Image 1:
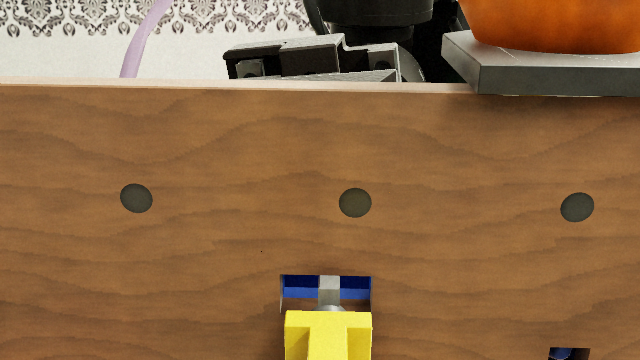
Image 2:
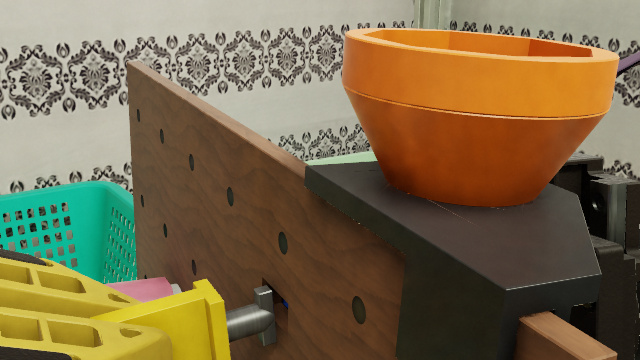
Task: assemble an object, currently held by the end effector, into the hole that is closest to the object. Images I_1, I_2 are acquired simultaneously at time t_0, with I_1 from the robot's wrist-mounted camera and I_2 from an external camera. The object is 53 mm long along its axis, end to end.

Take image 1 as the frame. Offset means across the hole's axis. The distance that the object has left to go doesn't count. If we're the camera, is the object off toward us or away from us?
away from us
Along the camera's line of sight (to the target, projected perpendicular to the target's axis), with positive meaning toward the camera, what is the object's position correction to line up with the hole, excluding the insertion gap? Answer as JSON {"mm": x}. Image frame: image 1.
{"mm": 2.1}
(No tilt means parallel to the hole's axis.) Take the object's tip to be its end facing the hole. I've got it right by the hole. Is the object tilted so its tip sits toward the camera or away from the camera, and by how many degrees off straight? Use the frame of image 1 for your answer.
Tip toward the camera, 6°
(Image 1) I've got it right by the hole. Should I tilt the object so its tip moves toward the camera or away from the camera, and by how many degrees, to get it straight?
Tip away from the camera, 6°
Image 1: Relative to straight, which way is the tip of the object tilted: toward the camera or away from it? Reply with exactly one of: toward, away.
toward
